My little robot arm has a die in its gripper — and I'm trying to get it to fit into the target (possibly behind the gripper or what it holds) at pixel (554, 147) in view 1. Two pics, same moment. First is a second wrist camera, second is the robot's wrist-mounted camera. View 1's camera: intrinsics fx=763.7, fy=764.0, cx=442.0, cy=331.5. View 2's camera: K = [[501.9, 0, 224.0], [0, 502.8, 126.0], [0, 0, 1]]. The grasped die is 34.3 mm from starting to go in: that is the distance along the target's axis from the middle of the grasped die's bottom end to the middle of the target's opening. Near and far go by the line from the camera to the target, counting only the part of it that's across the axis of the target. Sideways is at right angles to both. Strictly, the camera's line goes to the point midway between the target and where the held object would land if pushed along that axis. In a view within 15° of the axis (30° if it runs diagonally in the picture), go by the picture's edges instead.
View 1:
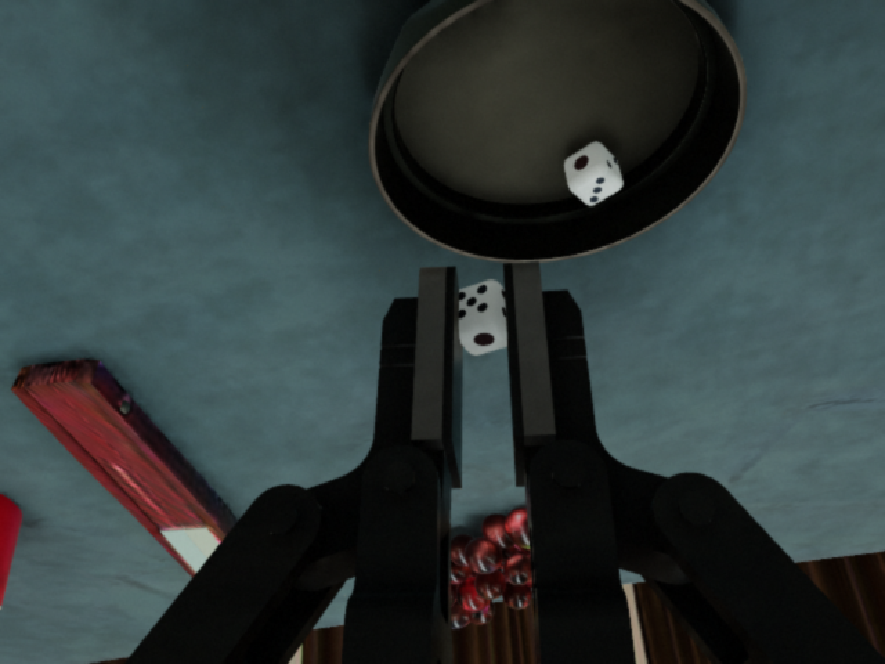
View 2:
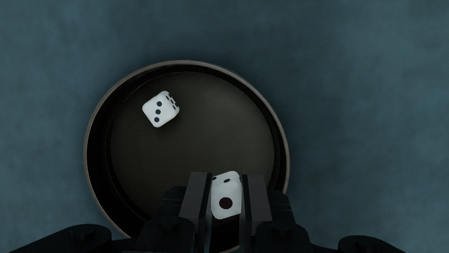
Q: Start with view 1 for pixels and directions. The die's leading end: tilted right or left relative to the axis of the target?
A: right

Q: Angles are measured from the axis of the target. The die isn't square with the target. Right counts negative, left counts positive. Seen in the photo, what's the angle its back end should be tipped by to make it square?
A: -3.6°

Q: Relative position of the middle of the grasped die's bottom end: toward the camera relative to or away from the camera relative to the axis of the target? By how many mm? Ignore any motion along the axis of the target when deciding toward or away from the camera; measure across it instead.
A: away, 3.6 mm

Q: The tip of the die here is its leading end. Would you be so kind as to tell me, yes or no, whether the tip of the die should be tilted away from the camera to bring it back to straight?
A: No

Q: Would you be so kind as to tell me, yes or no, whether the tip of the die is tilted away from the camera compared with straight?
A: Yes
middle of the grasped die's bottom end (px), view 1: (483, 296)
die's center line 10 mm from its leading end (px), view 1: (483, 335)
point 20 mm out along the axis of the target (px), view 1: (568, 215)
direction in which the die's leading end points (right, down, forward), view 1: [0.02, -0.79, 0.62]
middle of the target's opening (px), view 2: (184, 165)
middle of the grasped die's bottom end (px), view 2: (226, 186)
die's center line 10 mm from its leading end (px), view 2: (225, 201)
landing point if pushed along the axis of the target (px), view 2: (234, 154)
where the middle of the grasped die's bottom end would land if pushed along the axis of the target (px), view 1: (468, 175)
